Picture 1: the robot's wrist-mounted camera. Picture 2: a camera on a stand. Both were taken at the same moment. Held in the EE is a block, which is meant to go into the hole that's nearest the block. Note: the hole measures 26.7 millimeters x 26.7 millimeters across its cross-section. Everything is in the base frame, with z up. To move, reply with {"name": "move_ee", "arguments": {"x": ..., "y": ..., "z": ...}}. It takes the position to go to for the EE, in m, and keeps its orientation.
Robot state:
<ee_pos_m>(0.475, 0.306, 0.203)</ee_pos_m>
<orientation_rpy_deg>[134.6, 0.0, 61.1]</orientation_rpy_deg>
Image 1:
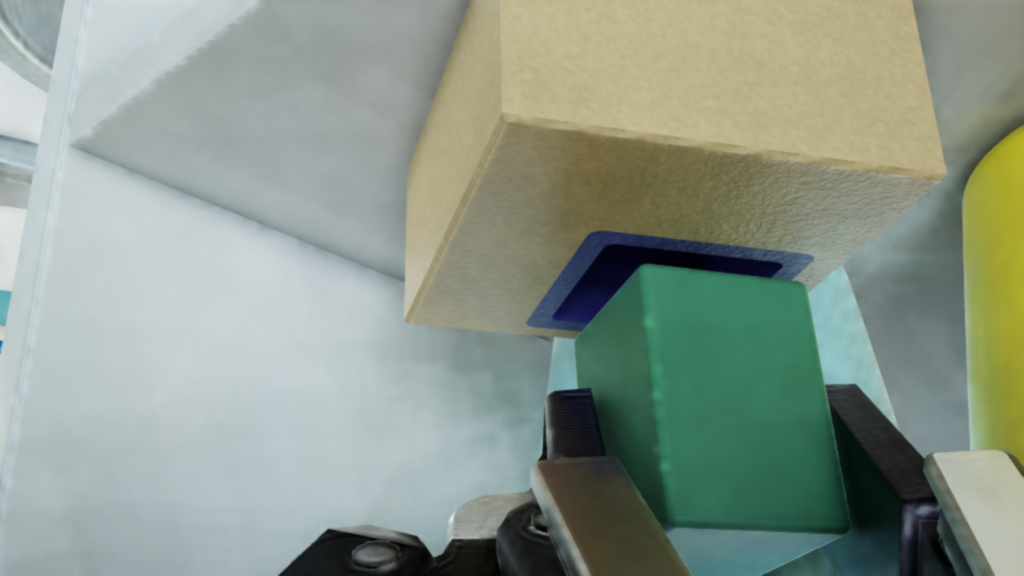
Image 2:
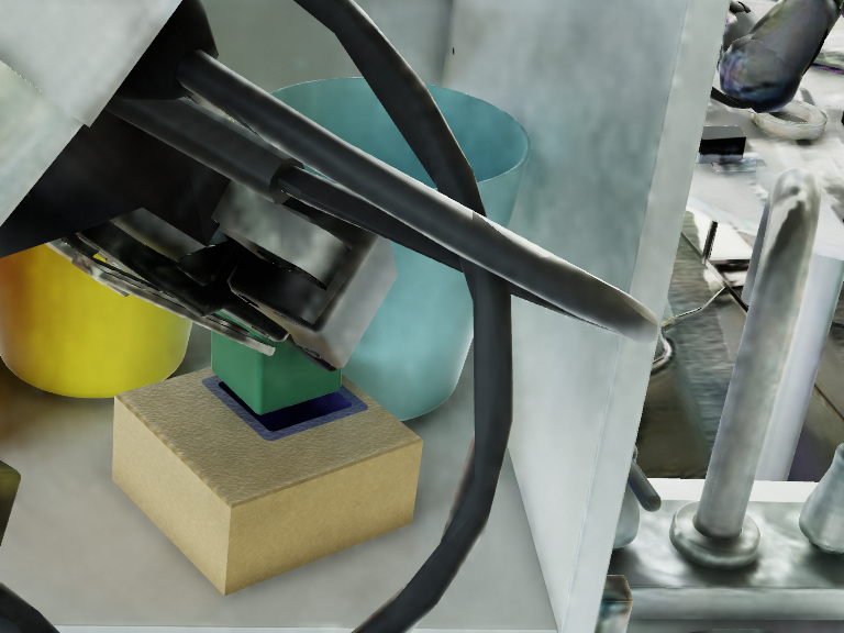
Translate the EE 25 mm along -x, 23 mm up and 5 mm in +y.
{"name": "move_ee", "arguments": {"x": 0.450, "y": 0.311, "z": 0.226}}

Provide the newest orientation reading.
[134.6, 0.0, 61.1]
